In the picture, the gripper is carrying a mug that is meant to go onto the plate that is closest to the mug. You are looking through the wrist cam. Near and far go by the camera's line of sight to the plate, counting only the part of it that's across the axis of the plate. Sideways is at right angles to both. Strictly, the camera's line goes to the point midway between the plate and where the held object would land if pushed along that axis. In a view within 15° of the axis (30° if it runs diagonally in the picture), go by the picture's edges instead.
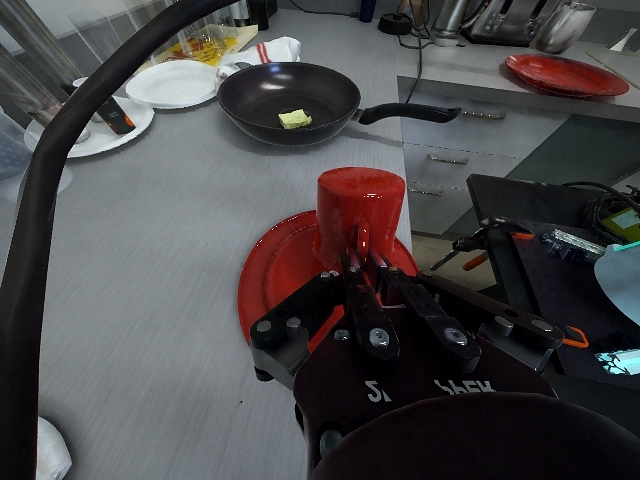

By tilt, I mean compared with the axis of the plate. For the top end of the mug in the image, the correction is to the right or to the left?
right
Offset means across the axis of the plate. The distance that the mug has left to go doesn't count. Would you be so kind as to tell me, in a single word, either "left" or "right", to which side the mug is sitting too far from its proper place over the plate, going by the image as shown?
right
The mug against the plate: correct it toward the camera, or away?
toward the camera
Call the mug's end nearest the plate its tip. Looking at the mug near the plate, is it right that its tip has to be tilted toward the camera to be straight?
No
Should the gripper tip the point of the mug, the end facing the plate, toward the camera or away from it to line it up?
Away from it
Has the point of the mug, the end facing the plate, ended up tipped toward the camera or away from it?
Toward the camera
